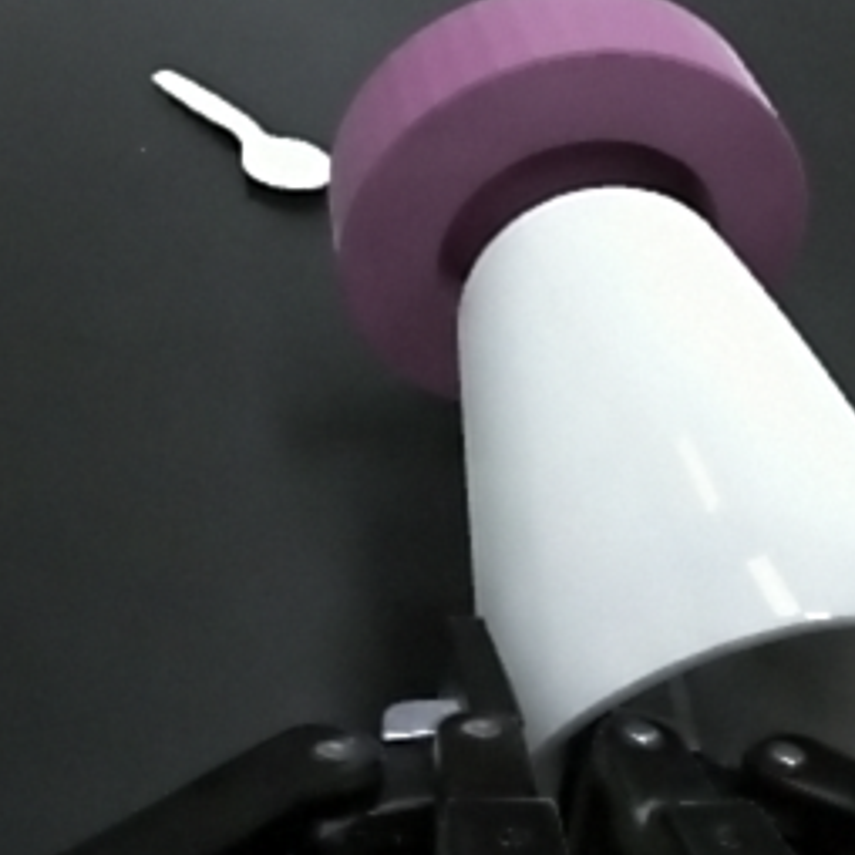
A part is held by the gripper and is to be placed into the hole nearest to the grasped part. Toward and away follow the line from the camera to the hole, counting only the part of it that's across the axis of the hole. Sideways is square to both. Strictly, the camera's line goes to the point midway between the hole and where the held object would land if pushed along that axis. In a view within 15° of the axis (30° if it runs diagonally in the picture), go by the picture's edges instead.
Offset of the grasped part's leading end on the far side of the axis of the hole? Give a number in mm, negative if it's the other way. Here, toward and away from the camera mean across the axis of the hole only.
-10
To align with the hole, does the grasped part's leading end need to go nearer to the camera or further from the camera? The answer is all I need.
further
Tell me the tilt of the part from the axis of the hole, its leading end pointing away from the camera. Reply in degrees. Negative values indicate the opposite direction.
12.2
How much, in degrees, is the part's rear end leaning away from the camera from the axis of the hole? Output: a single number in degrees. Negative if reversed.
-12.2
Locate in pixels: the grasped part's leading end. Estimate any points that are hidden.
[598, 313]
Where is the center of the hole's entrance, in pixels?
[582, 258]
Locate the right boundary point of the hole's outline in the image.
[719, 214]
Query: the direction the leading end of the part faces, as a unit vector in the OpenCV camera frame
[-0.01, -0.72, 0.69]
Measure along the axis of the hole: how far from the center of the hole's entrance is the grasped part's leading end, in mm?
29 mm
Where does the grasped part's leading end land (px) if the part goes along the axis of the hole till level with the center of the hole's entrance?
[570, 232]
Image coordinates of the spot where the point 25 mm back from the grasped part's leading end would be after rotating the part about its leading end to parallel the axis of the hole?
[625, 393]
